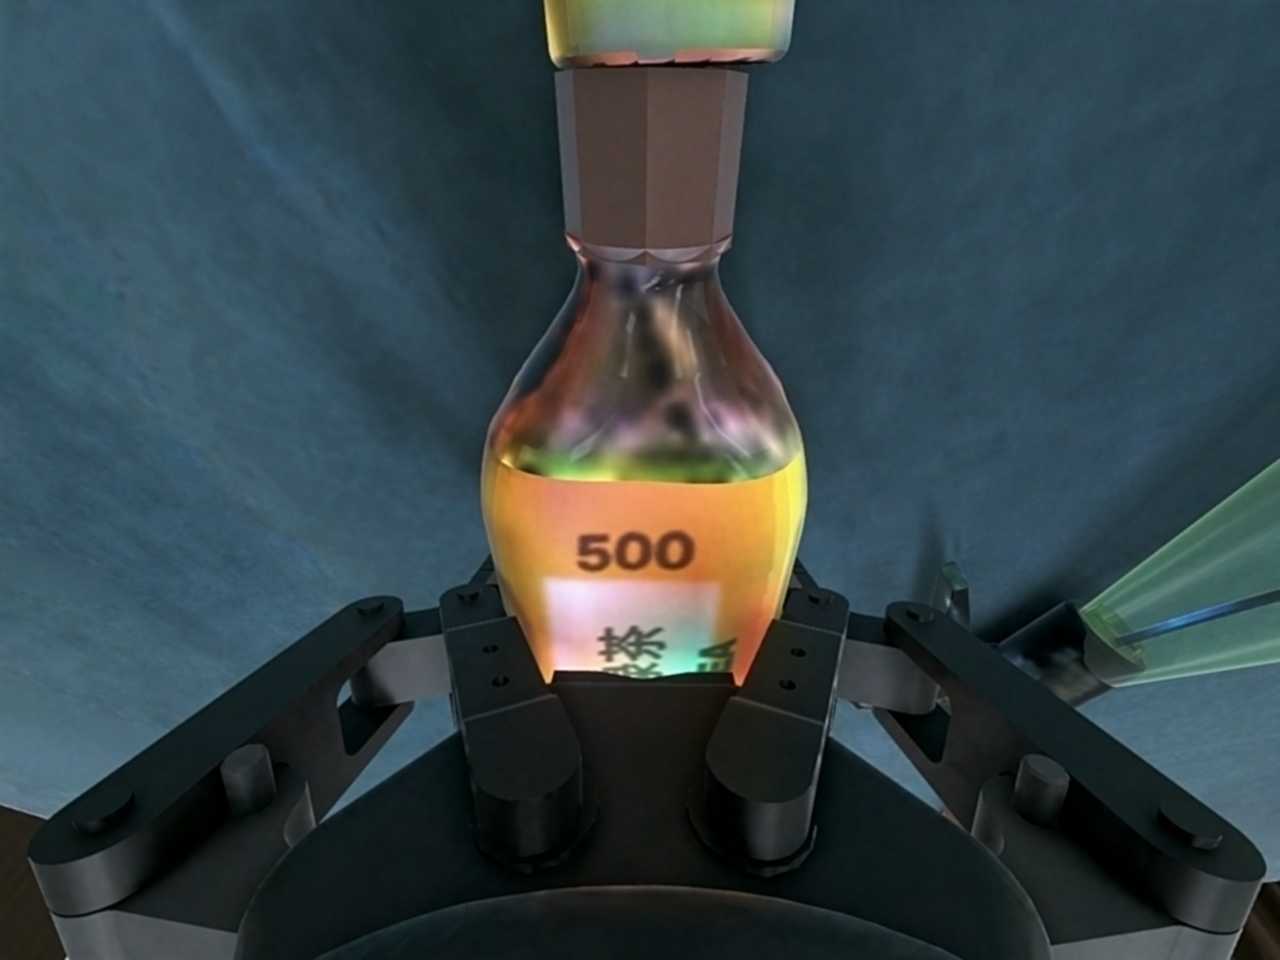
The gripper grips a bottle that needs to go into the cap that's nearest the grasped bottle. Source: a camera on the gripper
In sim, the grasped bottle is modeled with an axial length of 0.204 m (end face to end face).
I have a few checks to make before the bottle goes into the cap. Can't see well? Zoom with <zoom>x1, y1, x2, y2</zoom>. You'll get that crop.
<zoom>340, 0, 1040, 700</zoom>
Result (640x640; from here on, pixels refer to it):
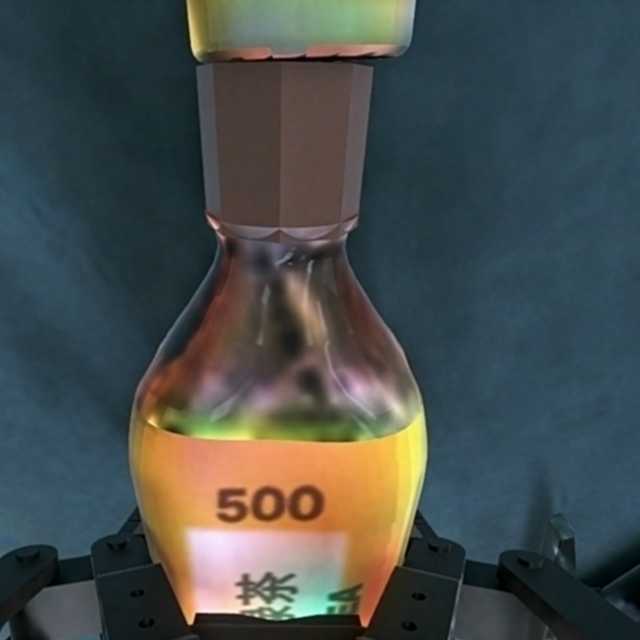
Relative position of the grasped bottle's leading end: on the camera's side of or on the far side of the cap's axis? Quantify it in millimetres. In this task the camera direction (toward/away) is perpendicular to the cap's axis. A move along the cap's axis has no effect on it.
Unclear from this view: probably between 9.0 mm to the camera's side and 8.0 mm to the far side. I'd look again from closer, or from another side.
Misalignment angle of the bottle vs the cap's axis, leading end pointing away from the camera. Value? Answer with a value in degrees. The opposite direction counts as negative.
1
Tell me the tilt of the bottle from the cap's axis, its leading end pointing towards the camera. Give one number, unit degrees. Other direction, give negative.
-1
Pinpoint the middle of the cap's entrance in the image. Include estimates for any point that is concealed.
(300,60)
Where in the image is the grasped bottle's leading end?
(284,66)
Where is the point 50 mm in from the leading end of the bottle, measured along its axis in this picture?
(279,357)
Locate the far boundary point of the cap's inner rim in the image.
(299,63)
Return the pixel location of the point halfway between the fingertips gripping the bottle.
(277,517)
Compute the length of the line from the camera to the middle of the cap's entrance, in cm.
9.4 cm
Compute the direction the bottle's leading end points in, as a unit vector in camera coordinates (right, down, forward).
[0.01, -0.81, -0.59]
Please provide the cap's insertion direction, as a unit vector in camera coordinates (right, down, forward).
[-0.03, -0.80, -0.60]
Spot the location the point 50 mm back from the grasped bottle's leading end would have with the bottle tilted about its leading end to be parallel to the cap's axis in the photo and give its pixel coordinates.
(287,355)
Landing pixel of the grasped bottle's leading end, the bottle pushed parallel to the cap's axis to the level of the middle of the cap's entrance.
(284,60)
